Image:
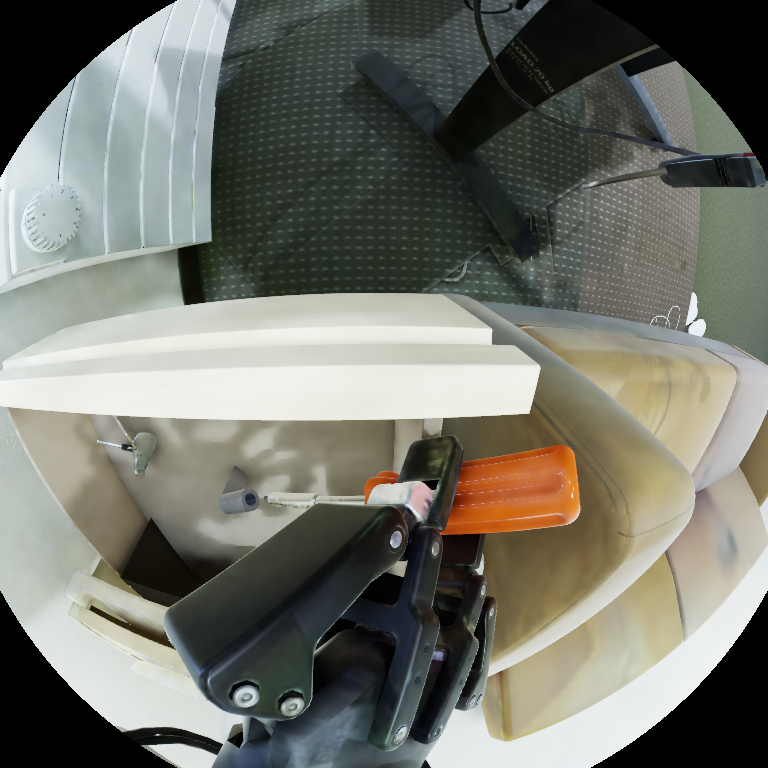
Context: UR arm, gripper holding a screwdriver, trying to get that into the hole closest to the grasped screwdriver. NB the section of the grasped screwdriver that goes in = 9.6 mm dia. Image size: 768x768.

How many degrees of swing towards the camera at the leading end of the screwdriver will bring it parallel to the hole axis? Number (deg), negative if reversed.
10
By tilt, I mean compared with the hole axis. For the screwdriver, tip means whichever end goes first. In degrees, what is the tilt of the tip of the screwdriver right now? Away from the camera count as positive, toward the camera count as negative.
+10°
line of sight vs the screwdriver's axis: 31°
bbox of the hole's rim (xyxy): [245, 493, 255, 506]
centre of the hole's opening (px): [250, 499]
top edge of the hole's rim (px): [249, 493]
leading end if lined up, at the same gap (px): [264, 496]
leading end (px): [263, 498]
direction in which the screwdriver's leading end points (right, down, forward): [-0.80, 0.24, 0.55]
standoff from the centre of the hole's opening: 17 mm
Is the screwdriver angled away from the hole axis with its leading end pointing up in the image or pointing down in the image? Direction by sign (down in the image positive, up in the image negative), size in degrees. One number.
-8
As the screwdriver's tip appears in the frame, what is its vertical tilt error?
Tip tilted up
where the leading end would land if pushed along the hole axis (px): [249, 501]
